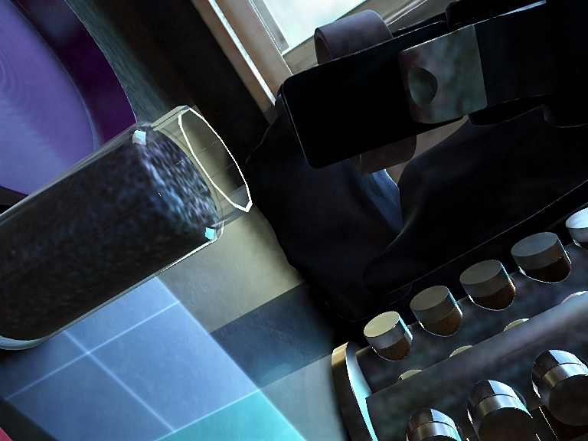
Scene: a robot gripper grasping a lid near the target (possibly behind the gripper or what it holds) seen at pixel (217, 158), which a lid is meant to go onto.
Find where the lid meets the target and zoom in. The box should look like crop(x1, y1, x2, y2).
crop(130, 0, 490, 360)
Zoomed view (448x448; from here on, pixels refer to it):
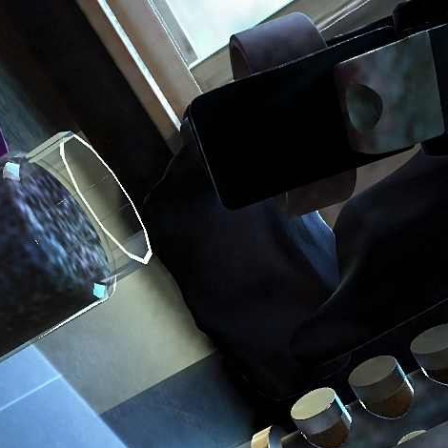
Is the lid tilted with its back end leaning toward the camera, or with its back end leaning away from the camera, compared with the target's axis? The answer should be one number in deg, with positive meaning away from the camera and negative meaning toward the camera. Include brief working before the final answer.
If it were straight, the lid would be seen about 92° from end-on
It's seen about 98° from end-on
Its back end leans 98 - 92 = 6° away from the camera, so its leading end points toward the camera
So: +6
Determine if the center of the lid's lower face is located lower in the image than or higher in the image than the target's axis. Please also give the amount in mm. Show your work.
Leading end at (258, 132), target at (108, 197)
Gap along the axis ≈ 38.3 mm
Pushed straight on, it lands at (121, 216)
Its miss has a component of 22.8 px down in the image
Scale that way ≈ 4.2 px/mm
Offset = 22.8 / 4.2 = 5.4 mm
So: lower, 5.4 mm
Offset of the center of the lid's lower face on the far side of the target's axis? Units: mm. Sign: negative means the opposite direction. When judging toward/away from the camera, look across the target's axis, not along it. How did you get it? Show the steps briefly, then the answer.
Leading end at (258, 132), target at (108, 197)
Gap along the axis ≈ 38.3 mm
Pushed straight on, it lands at (121, 216)
Its miss has a component of 0.2 px away from the camera
Scale that way ≈ 1.09 px/mm
Offset = 0.2 / 1.09 = 0.2 mm
So: +0.2
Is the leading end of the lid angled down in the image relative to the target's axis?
no
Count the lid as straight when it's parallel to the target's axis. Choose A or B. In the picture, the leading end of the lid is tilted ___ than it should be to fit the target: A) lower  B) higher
B
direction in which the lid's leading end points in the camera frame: [-0.95, 0.32, 0.05]
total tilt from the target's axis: 14°
